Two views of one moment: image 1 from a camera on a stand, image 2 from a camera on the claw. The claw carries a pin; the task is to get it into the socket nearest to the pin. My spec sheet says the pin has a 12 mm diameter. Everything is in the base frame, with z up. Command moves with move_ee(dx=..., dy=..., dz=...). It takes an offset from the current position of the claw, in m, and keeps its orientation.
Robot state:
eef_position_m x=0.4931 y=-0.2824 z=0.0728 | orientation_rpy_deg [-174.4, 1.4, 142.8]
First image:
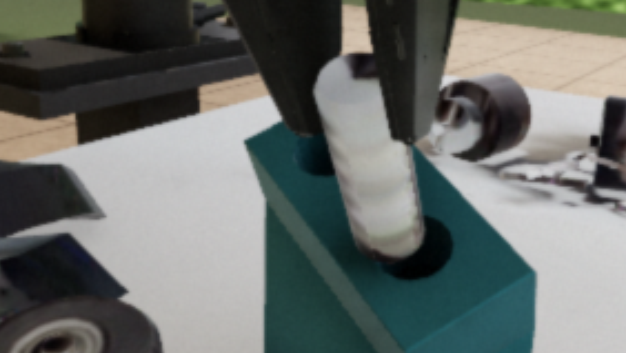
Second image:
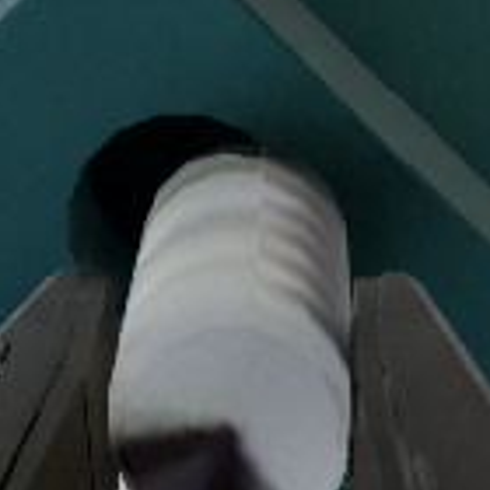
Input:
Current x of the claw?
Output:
0.4931 m
